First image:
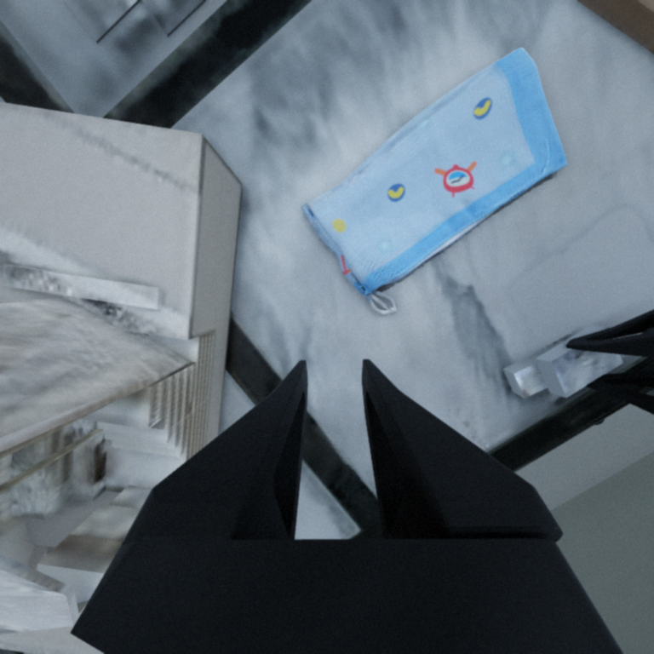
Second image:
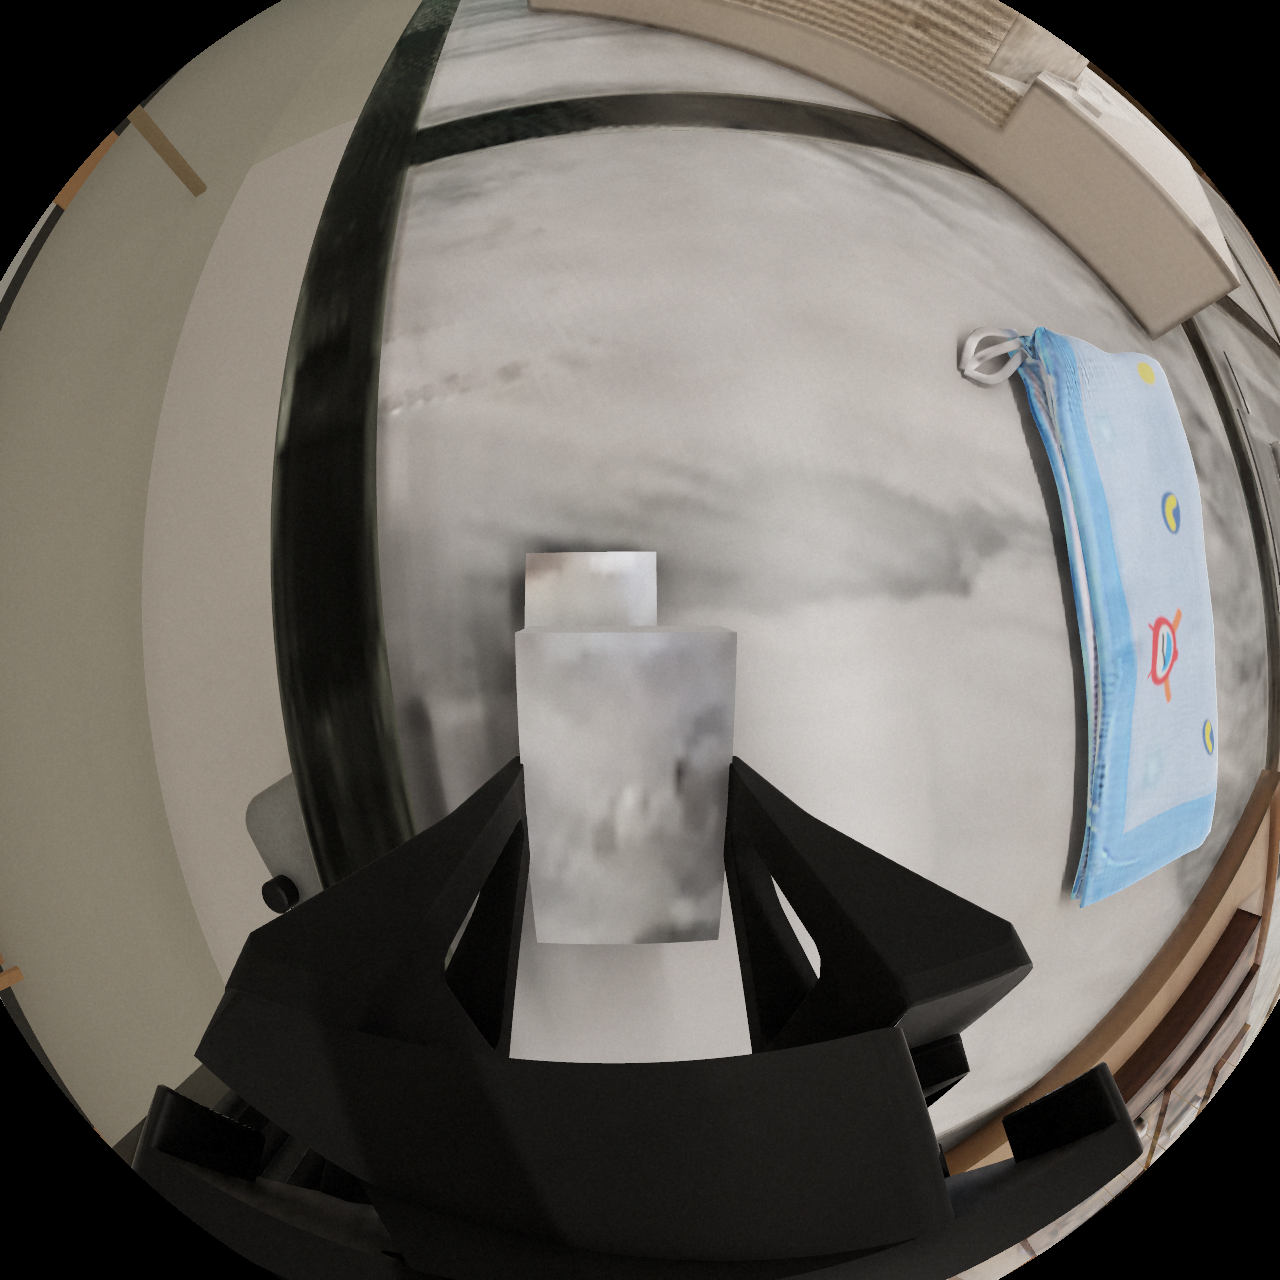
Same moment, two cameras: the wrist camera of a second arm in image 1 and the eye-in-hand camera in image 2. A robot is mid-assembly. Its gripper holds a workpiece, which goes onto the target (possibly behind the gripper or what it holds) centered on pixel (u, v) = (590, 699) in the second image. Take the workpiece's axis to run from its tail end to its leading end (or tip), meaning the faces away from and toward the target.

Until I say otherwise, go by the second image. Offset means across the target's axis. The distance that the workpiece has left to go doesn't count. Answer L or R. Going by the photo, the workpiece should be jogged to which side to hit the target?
L
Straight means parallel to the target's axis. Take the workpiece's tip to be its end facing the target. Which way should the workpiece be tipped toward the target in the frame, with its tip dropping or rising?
dropping
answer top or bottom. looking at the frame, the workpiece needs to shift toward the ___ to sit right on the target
top
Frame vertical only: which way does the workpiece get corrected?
Toward the top
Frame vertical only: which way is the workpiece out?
Toward the bottom
